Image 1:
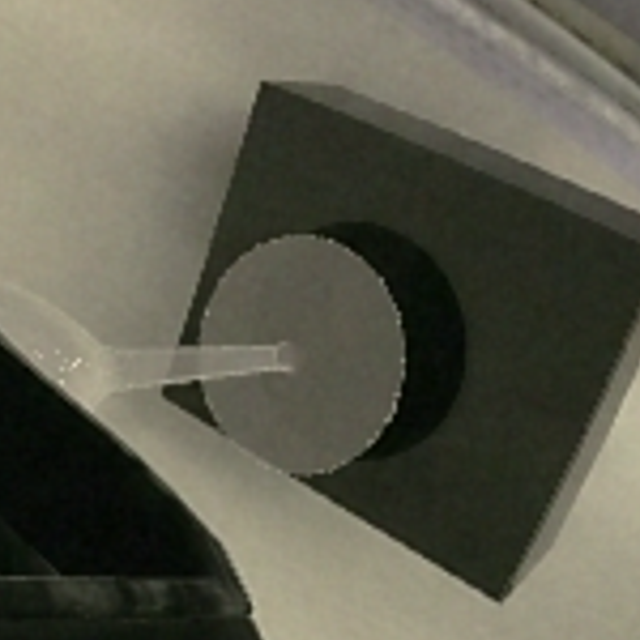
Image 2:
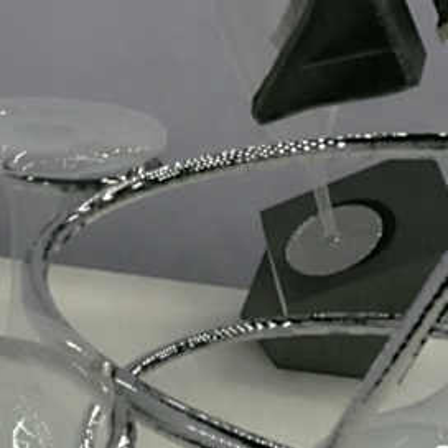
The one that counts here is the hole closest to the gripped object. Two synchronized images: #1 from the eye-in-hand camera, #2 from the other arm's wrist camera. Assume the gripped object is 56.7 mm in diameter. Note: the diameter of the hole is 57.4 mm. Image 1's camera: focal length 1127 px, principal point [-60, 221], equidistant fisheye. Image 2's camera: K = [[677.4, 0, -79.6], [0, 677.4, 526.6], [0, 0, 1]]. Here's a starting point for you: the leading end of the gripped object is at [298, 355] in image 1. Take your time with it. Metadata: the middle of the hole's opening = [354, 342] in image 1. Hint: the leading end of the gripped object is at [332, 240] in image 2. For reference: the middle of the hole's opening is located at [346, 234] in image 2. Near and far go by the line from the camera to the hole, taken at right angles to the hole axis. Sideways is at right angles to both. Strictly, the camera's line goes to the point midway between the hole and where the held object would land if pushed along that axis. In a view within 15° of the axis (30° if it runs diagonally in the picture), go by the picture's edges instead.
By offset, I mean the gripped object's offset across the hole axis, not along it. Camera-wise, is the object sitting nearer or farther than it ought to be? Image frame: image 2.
nearer

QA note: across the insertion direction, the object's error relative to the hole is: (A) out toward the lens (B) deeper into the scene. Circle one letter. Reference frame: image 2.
A

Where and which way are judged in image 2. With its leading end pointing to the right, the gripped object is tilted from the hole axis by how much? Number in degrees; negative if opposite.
5

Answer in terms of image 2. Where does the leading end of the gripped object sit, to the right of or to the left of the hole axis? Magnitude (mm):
8.3 mm left

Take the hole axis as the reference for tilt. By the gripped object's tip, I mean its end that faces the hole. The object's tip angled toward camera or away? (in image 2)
toward
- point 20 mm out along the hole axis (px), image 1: [316, 357]
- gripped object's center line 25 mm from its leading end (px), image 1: [242, 360]
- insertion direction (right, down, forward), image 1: [0.72, -0.07, 0.69]
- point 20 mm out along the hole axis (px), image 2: [345, 215]
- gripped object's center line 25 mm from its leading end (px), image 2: [326, 215]
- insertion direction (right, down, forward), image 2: [0.53, 0.30, 0.79]
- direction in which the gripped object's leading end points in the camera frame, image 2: [0.60, 0.38, 0.71]
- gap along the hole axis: 7.3 mm
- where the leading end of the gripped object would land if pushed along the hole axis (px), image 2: [333, 247]
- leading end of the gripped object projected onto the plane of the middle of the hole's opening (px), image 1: [312, 350]
